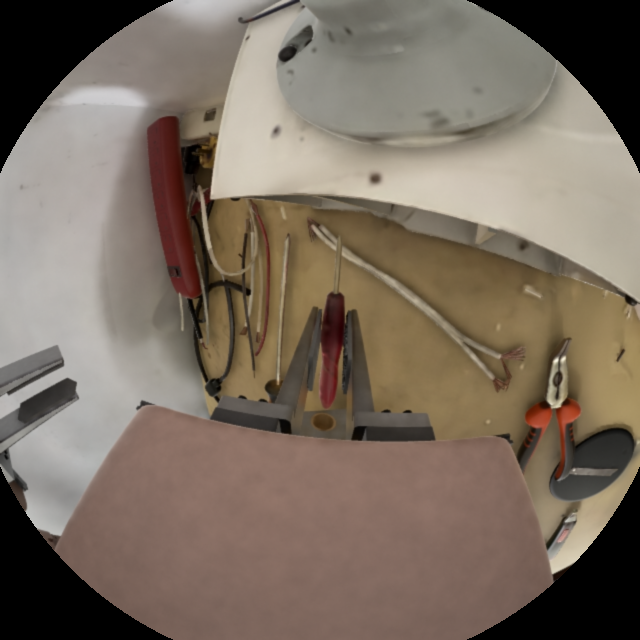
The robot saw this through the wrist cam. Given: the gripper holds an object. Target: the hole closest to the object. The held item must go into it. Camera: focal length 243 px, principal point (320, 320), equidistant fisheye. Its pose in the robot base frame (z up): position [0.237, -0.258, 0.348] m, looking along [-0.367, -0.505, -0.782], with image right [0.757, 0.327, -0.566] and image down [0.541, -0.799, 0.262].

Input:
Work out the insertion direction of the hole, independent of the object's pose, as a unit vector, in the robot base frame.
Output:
[0.26, -0.97, 0.00]

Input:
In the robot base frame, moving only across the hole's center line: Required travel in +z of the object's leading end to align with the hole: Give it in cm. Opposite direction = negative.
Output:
0.0

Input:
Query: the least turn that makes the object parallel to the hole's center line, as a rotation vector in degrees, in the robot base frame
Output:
[-10, -3, 1]

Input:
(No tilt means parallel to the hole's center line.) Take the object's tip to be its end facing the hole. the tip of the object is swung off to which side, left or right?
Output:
right

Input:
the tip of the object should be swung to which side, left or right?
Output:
left

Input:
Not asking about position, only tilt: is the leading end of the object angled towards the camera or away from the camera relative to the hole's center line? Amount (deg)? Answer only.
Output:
Away, 10°

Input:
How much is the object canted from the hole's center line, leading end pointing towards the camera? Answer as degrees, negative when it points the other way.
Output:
-10

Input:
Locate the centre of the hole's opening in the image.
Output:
(323, 421)

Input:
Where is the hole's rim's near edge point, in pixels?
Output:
(321, 429)

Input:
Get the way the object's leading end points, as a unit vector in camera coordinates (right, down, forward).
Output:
[-0.03, 0.85, 0.53]

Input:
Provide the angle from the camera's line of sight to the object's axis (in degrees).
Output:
37°

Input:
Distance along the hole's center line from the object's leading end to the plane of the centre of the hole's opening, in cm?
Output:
1.8 cm

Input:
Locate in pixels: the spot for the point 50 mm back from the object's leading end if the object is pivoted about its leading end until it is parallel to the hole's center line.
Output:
(335, 360)

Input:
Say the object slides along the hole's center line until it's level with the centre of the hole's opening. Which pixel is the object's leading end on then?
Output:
(323, 421)
